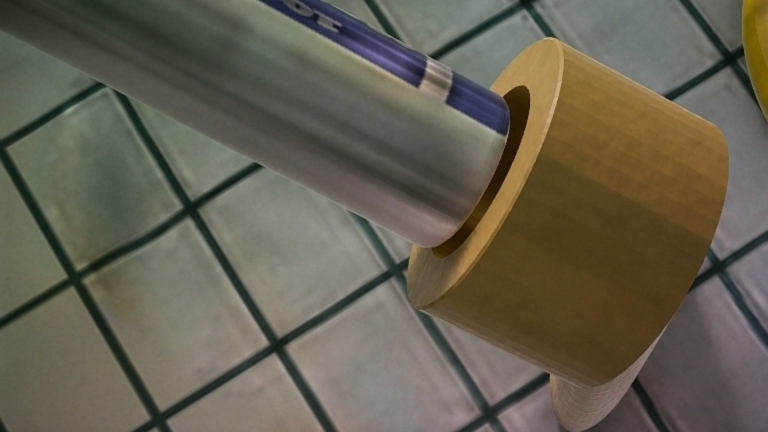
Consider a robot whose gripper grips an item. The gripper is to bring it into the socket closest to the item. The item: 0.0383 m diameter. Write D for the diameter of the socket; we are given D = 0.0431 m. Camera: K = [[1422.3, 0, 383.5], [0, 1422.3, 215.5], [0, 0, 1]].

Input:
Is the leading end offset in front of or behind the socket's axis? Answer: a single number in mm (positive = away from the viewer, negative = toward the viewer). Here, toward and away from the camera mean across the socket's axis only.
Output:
1

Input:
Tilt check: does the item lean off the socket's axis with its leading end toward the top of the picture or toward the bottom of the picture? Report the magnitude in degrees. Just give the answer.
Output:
1 deg down

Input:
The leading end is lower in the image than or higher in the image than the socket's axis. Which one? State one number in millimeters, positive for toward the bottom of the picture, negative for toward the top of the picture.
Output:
2

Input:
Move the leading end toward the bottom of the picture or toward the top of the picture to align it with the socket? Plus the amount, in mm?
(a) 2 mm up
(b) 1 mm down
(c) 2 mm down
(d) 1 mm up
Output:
a
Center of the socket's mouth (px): (479, 171)
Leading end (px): (471, 177)
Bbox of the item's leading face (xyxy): [430, 105, 514, 250]
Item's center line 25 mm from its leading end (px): (374, 126)
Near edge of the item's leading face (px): (490, 187)
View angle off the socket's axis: 75 deg
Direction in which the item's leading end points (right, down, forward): [0.87, 0.45, 0.21]
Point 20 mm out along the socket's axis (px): (401, 131)

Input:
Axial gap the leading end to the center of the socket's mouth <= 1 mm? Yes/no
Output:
Yes
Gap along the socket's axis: 1 mm
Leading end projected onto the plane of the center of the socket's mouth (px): (474, 179)
